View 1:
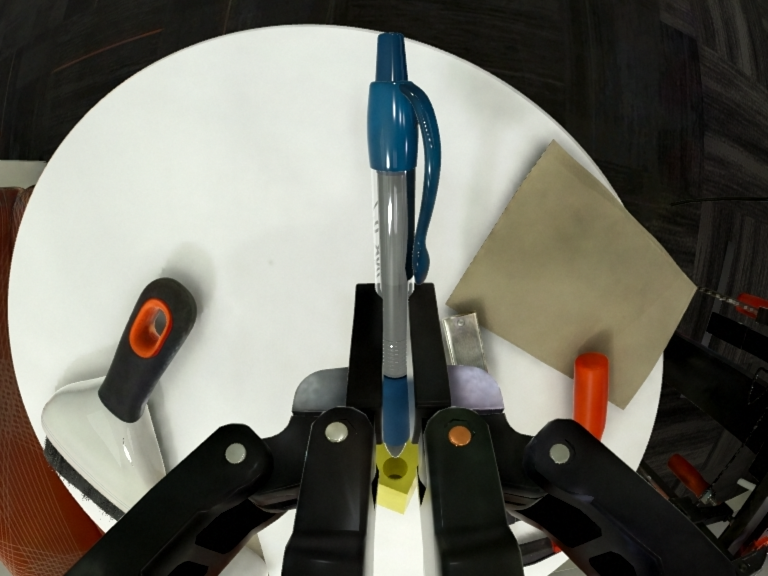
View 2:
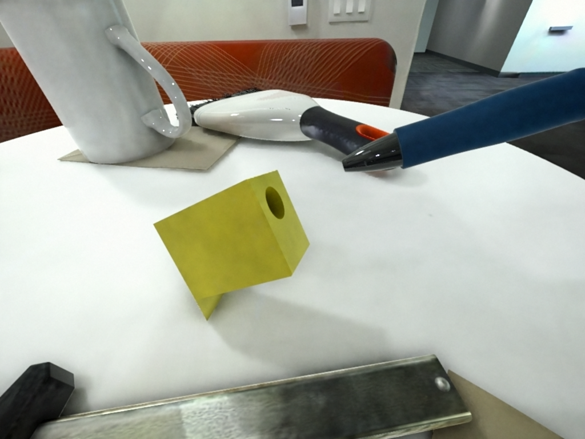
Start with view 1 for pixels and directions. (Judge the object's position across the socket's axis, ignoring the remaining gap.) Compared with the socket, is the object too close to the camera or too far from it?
Too close
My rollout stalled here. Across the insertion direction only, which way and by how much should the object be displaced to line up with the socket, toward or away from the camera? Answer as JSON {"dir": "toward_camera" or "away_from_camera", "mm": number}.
{"dir": "away_from_camera", "mm": 2.8}
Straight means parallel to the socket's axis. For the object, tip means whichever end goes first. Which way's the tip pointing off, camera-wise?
Toward the camera.
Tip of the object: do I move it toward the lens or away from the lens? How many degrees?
Away from the lens, 7°
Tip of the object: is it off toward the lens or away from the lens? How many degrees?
Toward the lens, 7°
